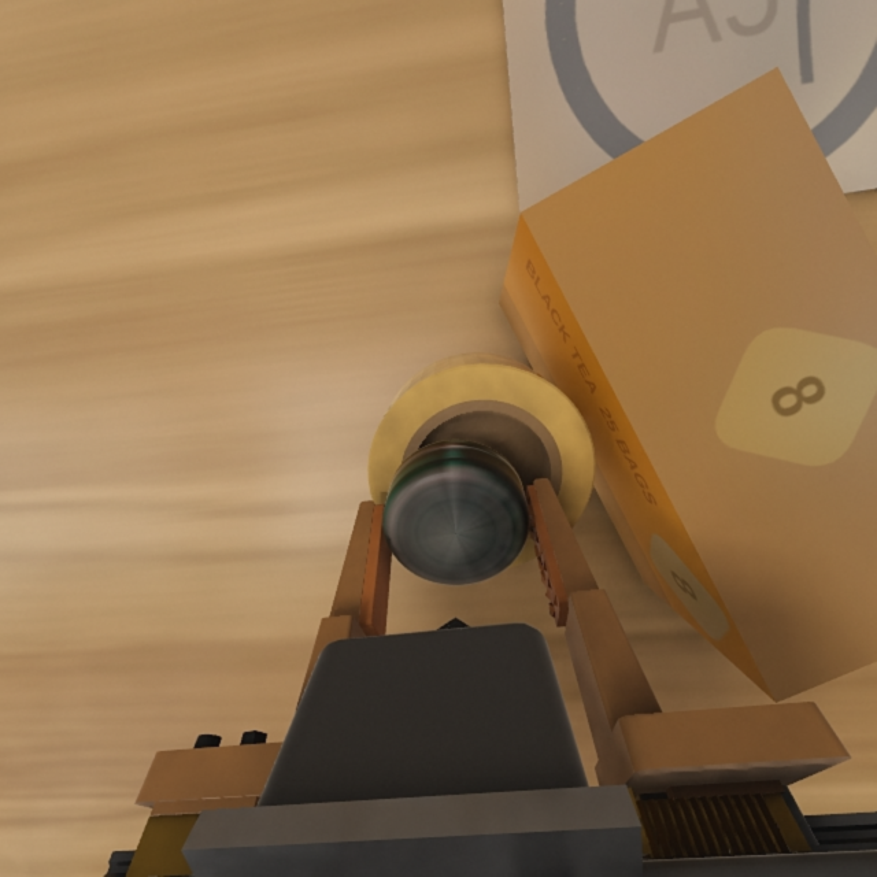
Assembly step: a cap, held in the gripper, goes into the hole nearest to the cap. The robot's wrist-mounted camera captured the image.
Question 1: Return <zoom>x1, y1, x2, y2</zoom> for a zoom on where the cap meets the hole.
<zoom>280, 320, 630, 670</zoom>
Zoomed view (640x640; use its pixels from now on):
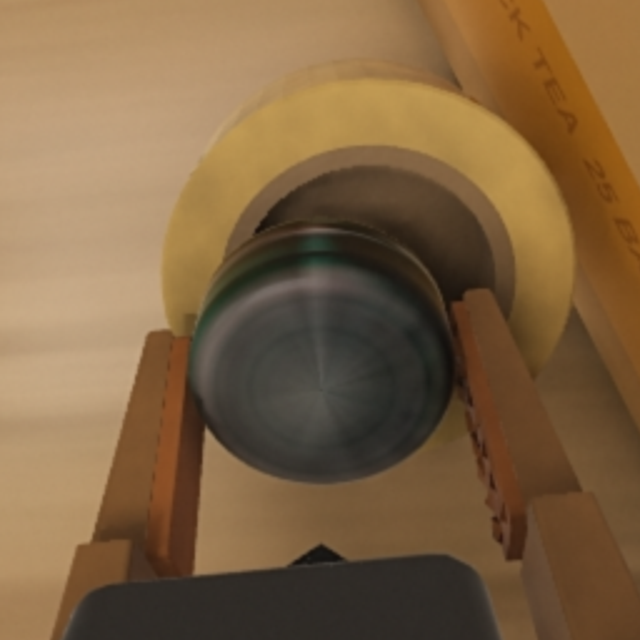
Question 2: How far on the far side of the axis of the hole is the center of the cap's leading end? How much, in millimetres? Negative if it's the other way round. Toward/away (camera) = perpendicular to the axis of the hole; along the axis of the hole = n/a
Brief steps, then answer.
Leading end at [321, 329], hole at [367, 289]
Gap along the axis ≈ 4.9 mm
Pushed straight in, it lands at [320, 315]
Its miss has a component of 20.8 px away from the camera
Scale that way ≈ 5.21 px/mm
Offset = 20.8 / 5.21 = 4.0 mm
So: 4.0
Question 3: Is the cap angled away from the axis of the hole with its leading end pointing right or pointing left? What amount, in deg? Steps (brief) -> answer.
Leading end at [321, 329]
10 mm back along its center line: [322, 364]
If it were straight, that would be at [322, 360]
The difference has a component of 1.1 px left
At about 6.42 px/mm, that's 1.1 / 6.42 = 0.2 mm
Its tail end leans asin(0.2 / 10) = 1° that way, so its leading end points right
So: 1° right
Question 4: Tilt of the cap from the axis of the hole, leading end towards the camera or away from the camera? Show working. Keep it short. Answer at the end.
If it were straight, the cap would be seen about 28° from end-on
It's seen about 33° from end-on
Its tail end leans 33 - 28 = 5° away from the camera, so its leading end points towards the camera
So: Towards
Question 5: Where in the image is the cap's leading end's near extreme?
[305, 217]
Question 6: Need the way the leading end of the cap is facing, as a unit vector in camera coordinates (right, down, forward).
[0.02, -0.40, 0.92]
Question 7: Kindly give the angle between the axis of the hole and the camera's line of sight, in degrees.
26
